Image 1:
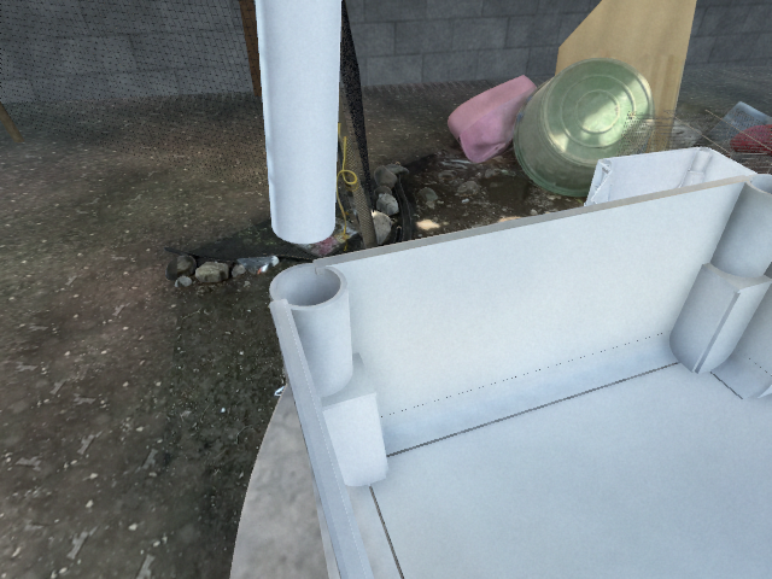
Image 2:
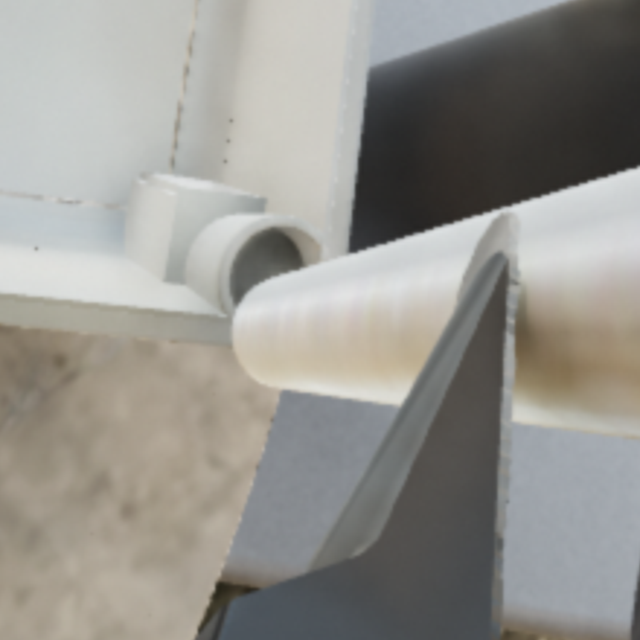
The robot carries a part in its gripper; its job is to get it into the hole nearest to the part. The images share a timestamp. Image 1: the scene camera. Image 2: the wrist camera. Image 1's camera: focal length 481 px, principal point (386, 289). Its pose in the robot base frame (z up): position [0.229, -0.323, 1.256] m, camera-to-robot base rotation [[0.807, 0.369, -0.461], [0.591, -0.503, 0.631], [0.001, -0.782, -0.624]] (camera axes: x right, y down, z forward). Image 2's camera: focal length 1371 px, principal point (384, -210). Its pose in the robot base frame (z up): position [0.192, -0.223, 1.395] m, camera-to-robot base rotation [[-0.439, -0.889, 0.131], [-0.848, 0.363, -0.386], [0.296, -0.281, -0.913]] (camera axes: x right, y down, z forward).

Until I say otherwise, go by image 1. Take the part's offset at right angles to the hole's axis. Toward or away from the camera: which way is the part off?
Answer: Away from the camera
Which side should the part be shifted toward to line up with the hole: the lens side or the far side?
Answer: the lens side
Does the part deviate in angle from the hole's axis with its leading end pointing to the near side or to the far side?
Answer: far side
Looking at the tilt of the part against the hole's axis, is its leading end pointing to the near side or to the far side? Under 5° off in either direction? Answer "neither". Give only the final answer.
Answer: neither
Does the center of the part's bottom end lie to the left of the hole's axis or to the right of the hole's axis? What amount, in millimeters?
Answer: 0.6 mm right
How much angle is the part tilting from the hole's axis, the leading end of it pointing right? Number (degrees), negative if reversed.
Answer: -5
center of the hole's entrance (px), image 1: (308, 284)
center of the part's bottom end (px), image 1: (303, 226)
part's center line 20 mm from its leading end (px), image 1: (301, 144)
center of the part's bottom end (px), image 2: (283, 331)
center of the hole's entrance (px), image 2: (279, 279)
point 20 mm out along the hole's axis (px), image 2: (313, 286)
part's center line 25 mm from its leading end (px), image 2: (317, 328)
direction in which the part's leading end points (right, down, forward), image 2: [-0.23, 0.37, 0.90]
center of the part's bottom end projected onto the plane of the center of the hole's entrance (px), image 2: (263, 325)
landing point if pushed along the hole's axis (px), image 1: (308, 268)
